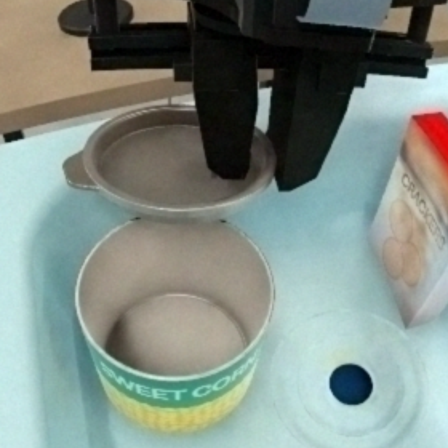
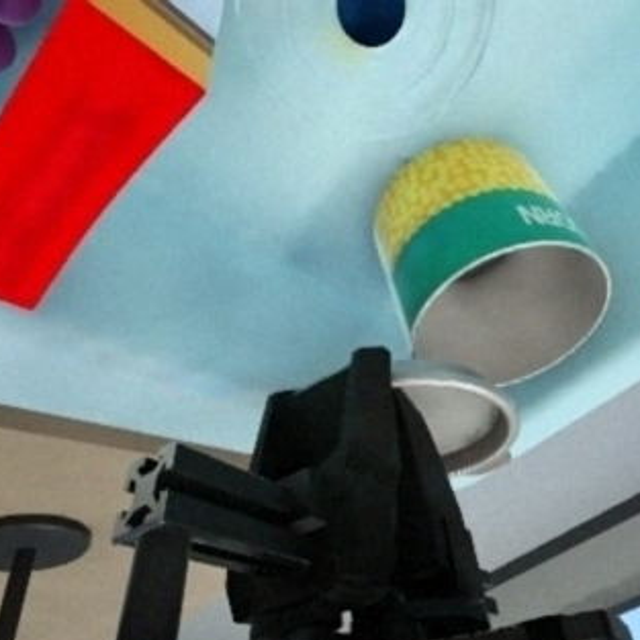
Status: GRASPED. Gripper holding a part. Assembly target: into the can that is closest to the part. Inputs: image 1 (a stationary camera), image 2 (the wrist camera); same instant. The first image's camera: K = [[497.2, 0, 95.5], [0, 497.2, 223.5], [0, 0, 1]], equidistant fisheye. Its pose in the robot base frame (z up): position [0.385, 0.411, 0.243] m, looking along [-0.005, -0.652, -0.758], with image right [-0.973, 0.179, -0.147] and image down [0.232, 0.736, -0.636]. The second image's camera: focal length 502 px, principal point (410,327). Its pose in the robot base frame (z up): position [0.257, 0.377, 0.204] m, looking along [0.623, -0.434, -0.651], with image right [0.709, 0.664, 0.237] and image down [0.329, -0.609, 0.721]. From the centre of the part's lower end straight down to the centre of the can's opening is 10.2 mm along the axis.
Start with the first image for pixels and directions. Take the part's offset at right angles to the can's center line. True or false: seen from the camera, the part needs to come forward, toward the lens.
True
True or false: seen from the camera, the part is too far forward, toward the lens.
False
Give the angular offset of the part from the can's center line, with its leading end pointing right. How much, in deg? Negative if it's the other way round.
-3
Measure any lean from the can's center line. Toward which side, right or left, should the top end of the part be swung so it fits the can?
left
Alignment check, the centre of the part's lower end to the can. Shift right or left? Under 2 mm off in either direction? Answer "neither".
left
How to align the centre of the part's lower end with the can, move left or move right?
left
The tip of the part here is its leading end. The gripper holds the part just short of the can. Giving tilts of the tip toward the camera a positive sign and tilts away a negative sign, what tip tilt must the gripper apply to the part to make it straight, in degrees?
-9°
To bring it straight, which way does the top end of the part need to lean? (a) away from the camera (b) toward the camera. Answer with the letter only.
b
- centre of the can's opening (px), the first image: (174,286)
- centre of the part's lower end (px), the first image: (179,171)
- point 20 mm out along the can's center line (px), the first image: (172,245)
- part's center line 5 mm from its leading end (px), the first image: (179,158)
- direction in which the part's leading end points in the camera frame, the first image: [0.09, 0.75, 0.65]
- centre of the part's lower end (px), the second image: (406,413)
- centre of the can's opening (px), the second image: (511,326)
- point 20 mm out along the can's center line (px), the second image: (540,382)
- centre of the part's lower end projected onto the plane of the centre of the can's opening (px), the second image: (398,385)
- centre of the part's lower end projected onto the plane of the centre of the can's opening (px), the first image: (180,192)
